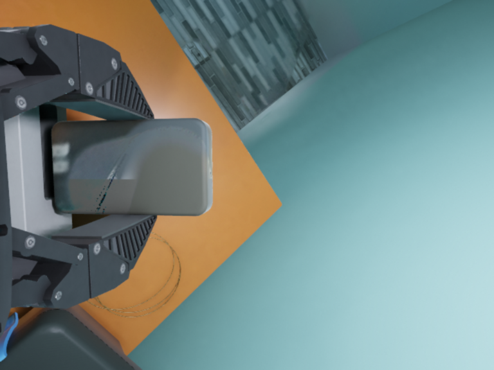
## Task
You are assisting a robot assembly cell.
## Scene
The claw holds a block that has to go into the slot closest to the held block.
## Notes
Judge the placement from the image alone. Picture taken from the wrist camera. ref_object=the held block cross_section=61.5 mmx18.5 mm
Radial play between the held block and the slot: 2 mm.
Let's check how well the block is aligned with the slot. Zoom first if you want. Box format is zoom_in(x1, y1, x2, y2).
zoom_in(0, 20, 300, 320)
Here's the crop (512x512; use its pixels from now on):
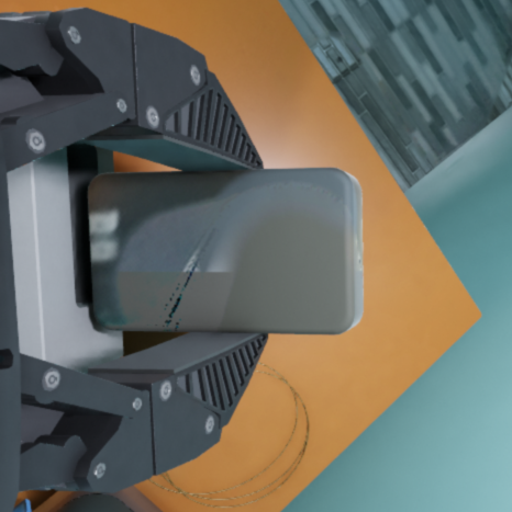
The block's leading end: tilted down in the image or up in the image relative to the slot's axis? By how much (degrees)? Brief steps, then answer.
Leading end at (105, 252)
50 mm back along its center line: (221, 252)
If it were straight, that would be at (234, 251)
The difference has a component of 0.1 px up in the image
At about 2.47 px/mm, that's 0.1 / 2.47 = 0.0 mm
Its tail end leans asin(0.0 / 50) = 0° that way
Answer: 0 degrees
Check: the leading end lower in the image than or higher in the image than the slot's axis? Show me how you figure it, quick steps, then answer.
Leading end at (105, 252), slot at (86, 223)
Gap along the axis ≈ 5.4 mm
Pushed straight in, it lands at (90, 252)
Its miss has a component of 28.9 px down in the image
Scale that way ≈ 2.51 px/mm
Offset = 28.9 / 2.51 = 11.5 mm
Answer: lower
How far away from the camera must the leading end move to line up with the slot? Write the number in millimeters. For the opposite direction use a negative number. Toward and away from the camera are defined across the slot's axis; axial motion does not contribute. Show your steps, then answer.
Leading end at (105, 252), slot at (86, 223)
Gap along the axis ≈ 5.4 mm
Pushed straight in, it lands at (90, 252)
Its miss has a component of 1.8 px away from the camera
Scale that way ≈ 1.31 px/mm
Offset = 1.8 / 1.31 = 1.4 mm
Answer: -1.4
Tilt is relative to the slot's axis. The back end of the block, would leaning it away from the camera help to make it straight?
Yes
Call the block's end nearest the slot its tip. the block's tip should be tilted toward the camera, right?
yes
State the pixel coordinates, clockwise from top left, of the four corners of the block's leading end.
(83, 181), (117, 186), (123, 316), (91, 322)
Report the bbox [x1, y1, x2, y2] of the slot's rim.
[65, 133, 105, 308]
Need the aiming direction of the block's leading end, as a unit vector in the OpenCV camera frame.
[-0.99, -0.01, 0.13]
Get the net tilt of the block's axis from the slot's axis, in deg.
16 degrees
